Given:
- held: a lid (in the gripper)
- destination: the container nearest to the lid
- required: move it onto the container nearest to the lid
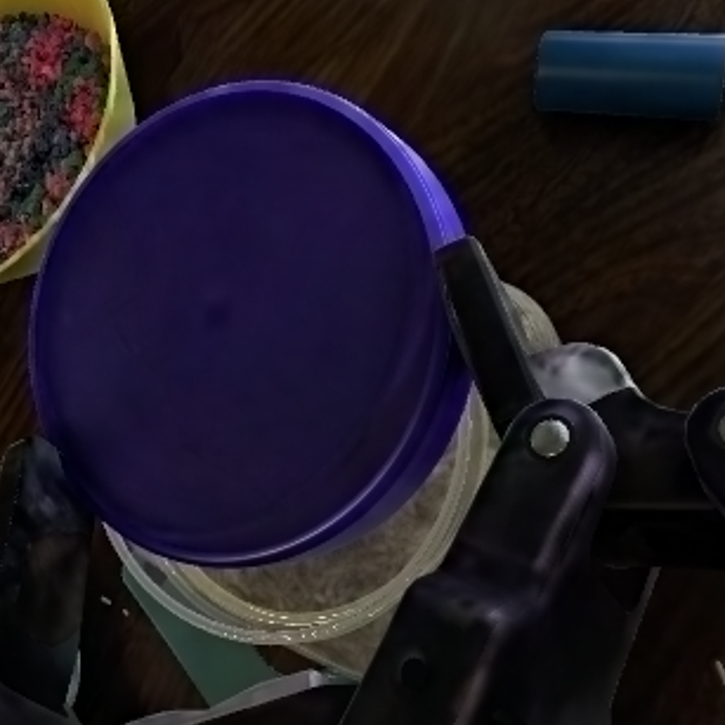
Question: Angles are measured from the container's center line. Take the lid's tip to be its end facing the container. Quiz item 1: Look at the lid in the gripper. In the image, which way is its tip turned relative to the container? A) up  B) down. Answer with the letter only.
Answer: A
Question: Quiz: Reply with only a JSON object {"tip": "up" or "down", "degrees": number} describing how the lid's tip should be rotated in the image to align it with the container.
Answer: {"tip": "down", "degrees": 4}
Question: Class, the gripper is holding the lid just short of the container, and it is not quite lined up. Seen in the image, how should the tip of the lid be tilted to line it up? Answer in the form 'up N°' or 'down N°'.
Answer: down 4°
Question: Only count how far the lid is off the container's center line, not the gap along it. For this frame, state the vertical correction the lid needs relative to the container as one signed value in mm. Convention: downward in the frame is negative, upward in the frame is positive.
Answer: -17.7 mm
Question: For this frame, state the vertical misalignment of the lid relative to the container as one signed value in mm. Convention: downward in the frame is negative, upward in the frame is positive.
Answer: +17.7 mm
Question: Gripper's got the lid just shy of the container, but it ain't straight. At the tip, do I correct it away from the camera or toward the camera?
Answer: Away
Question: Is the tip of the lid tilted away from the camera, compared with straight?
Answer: No
